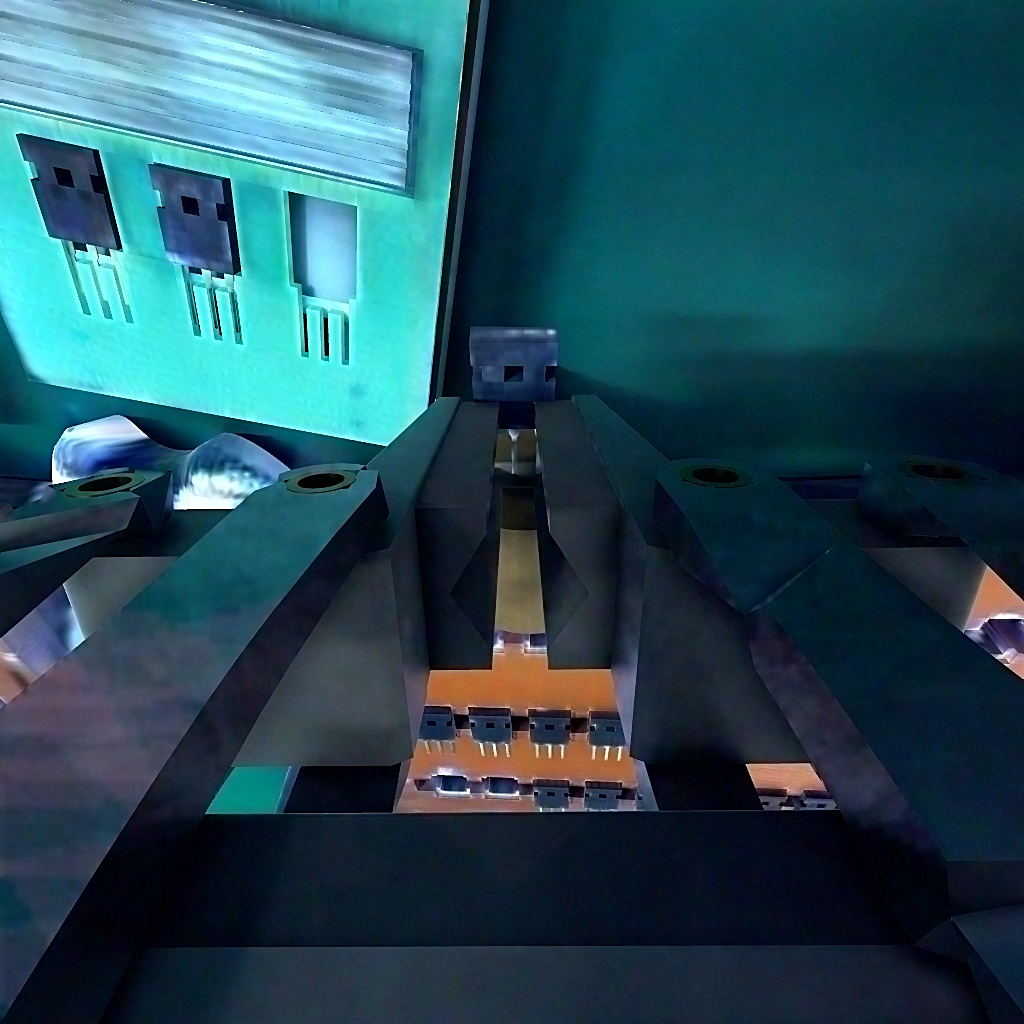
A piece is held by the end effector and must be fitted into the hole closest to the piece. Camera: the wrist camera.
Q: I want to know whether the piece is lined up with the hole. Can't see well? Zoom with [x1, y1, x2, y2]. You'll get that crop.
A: [360, 270, 650, 560]
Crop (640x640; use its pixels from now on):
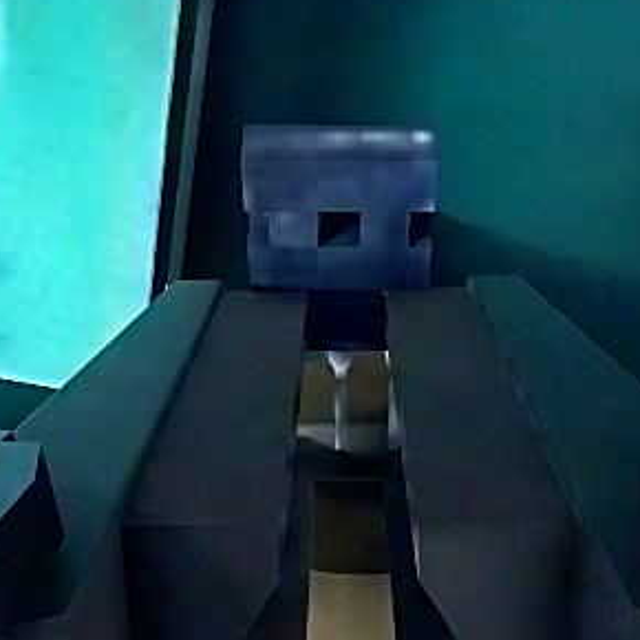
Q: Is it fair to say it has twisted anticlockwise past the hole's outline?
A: Yes
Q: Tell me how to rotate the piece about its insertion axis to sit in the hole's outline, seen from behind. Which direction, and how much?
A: Clockwise, 2 degrees
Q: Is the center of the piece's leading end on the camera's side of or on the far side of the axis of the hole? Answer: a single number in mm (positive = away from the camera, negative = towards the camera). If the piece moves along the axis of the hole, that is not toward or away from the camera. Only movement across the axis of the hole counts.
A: -3.0
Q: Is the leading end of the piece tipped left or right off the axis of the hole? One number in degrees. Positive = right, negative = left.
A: -1
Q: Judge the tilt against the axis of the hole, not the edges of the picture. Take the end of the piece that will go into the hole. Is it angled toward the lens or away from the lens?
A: Away from the lens
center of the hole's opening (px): [369, 451]
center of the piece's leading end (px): [341, 447]
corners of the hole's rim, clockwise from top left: [281, 426], [461, 428], [462, 477], [273, 475]
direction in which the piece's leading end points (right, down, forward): [0.01, 0.62, 0.78]
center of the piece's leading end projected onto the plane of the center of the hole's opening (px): [342, 468]
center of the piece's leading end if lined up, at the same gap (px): [368, 430]
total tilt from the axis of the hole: 12°
